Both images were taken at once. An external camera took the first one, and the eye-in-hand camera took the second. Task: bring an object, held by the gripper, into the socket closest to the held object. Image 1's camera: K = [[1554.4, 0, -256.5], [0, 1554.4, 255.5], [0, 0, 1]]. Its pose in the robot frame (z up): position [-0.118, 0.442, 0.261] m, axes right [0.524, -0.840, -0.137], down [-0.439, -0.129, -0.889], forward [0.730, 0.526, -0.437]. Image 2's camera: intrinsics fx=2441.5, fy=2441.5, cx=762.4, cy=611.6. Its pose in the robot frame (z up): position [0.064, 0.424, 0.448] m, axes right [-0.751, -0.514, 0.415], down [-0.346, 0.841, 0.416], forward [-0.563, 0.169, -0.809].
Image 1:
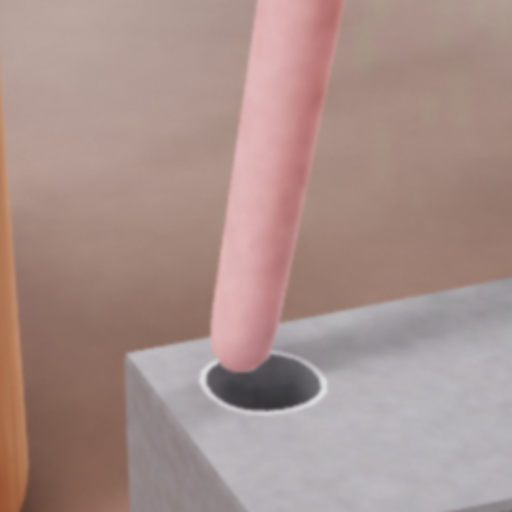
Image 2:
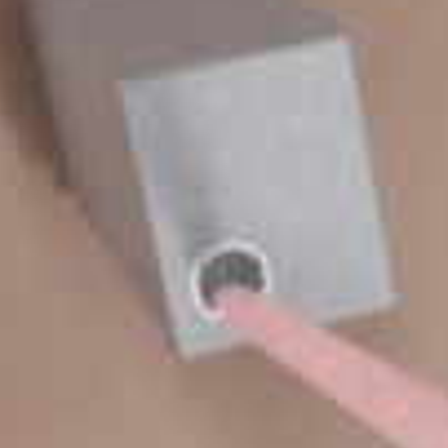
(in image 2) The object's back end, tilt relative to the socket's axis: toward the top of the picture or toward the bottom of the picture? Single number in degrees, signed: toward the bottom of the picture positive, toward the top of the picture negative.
-7

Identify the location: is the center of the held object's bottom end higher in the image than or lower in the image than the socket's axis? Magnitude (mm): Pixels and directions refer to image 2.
Lower, 1 mm

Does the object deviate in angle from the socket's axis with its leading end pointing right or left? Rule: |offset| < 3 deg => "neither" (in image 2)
Left

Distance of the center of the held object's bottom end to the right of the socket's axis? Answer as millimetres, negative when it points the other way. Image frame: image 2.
-1

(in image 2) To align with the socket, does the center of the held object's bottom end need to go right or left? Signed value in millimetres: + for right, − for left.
1
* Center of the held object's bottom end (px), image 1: (236, 367)
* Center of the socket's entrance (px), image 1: (262, 381)
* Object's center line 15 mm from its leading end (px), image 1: (270, 171)
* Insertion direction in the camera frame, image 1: [0.14, 0.89, 0.44]
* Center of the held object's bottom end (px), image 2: (227, 299)
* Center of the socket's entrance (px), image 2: (231, 282)
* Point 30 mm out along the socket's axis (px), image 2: (306, 378)
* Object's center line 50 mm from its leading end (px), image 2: (397, 405)
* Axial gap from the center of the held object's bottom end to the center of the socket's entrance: 1 mm
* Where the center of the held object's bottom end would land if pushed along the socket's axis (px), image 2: (225, 296)
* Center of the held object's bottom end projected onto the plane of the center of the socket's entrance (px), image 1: (236, 378)

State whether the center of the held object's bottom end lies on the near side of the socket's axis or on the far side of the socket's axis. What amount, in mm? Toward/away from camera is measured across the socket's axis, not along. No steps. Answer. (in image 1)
0 mm
